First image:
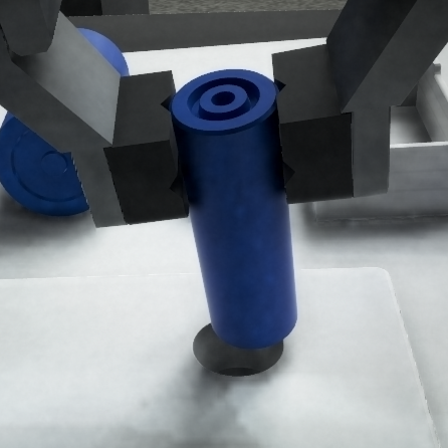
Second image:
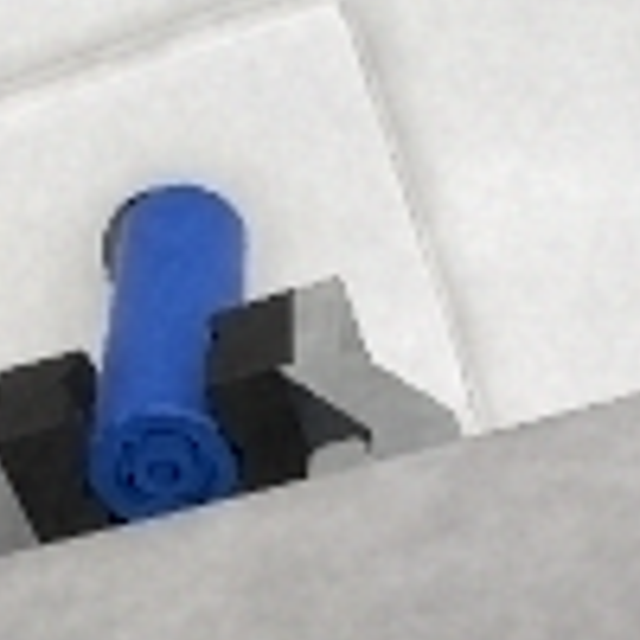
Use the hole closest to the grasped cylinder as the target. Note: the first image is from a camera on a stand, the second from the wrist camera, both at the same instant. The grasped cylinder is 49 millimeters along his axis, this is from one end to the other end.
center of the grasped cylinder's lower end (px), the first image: (253, 316)
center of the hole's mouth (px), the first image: (237, 344)
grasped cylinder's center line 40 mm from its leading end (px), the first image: (230, 148)
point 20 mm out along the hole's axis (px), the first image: (234, 258)
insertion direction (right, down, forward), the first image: [0.12, 0.81, 0.58]
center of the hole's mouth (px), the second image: (167, 250)
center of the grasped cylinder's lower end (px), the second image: (183, 239)
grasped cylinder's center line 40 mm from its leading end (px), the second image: (168, 421)
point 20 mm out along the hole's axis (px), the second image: (162, 304)
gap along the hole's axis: 5 mm
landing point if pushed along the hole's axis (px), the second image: (184, 227)
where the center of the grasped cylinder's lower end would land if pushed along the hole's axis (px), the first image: (254, 336)

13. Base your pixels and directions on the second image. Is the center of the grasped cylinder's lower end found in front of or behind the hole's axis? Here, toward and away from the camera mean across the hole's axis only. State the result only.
in front

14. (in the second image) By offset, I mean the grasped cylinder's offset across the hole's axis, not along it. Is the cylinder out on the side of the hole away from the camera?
No

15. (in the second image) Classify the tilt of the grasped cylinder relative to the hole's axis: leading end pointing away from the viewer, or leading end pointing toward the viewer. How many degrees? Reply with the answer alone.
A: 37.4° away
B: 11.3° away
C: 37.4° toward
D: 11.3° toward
D

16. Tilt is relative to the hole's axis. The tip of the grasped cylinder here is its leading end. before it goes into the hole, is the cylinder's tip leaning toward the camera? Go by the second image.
yes
